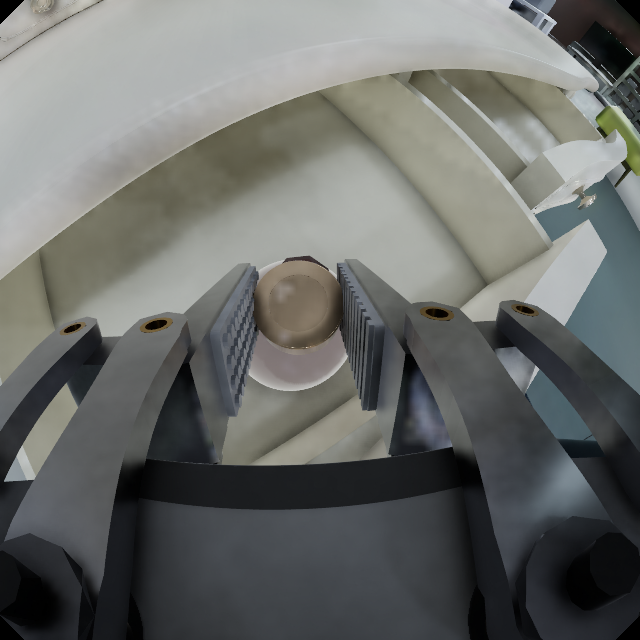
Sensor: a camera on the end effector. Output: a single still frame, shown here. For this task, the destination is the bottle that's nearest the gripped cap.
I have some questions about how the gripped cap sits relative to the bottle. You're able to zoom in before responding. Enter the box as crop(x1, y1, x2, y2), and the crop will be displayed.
crop(190, 220, 430, 460)
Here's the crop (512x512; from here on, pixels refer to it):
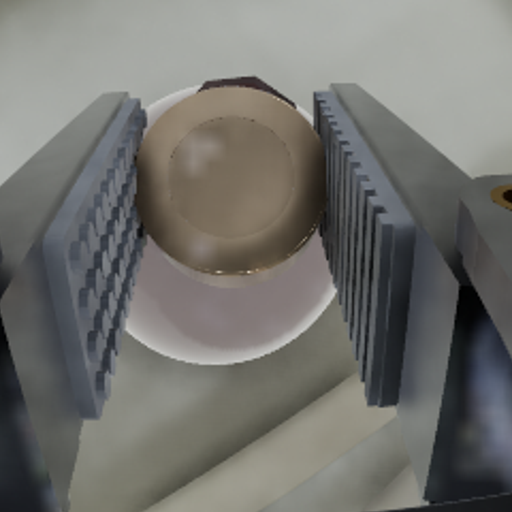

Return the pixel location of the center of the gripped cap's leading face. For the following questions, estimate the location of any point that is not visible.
[233, 201]

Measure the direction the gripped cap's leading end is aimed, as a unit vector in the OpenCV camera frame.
[-0.04, 0.23, 0.97]

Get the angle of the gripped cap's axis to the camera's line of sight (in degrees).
15

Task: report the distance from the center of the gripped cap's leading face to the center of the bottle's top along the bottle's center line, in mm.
4.4

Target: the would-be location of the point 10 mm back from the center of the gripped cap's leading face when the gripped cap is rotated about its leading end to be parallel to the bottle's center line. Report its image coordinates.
[237, 184]

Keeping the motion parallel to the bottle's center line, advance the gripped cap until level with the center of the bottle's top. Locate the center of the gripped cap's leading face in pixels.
[231, 207]

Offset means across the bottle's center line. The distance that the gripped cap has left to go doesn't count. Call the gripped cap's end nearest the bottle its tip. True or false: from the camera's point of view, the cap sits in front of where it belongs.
True

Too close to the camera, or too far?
Too close.

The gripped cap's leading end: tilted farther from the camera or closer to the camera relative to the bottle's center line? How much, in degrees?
1° farther

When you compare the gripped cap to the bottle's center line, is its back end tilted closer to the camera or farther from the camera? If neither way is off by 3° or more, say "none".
none

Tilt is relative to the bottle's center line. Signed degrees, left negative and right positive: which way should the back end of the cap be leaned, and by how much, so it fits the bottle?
+5°

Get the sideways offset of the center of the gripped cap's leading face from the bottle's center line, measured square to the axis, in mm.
13.7
